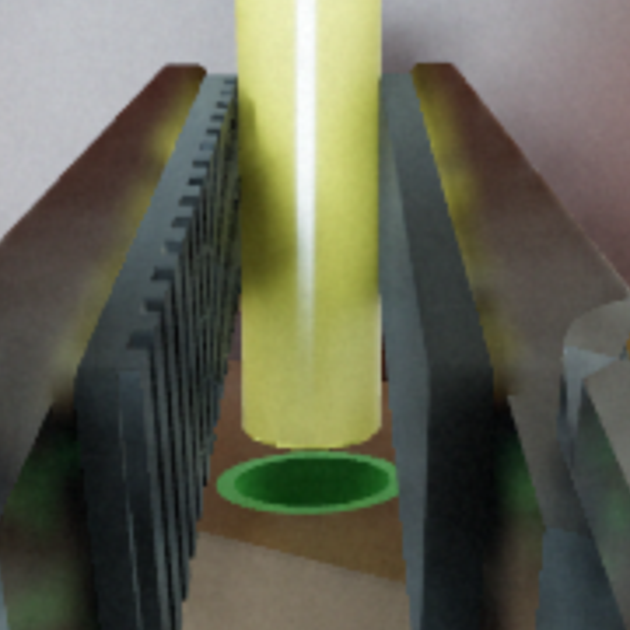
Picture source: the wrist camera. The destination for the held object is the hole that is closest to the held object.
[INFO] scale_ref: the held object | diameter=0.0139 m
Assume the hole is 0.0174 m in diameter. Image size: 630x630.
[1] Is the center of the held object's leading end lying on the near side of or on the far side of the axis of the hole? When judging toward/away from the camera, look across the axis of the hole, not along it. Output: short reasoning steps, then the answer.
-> Leading end at [311, 444], hole at [312, 480]
Gap along the axis ≈ 6.9 mm
Pushed straight in, it lands at [313, 508]
Its miss has a component of 28.5 px to the near side
Scale that way ≈ 3.06 px/mm
Offset = 28.5 / 3.06 = 9.3 mm
Answer: Near side
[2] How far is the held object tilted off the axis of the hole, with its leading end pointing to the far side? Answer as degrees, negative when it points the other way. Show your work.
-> If it were straight, the held object would be seen about 73° from end-on
It's seen about 74° from end-on
Its tail end leans 74 - 73 = 1° to the far side, so its leading end points to the near side
Answer: -1
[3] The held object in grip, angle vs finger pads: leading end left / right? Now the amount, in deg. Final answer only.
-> 0°
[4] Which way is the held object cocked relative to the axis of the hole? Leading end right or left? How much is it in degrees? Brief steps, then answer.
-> Leading end at [311, 444]
30 mm back along its center line: [309, 148]
If it were straight, that would be at [303, 149]
The difference has a component of 5.9 px right
At about 10.22 px/mm, that's 5.9 / 10.22 = 0.6 mm
Its tail end leans asin(0.6 / 30) = 1° that way, so its leading end points left
Answer: Left, 1°
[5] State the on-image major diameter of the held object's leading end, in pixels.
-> 126 px
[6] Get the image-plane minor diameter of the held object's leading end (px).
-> 35 px
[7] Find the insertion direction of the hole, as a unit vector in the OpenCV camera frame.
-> [0.02, 0.98, 0.18]
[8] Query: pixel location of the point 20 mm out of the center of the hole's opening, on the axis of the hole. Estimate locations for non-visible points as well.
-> [307, 303]
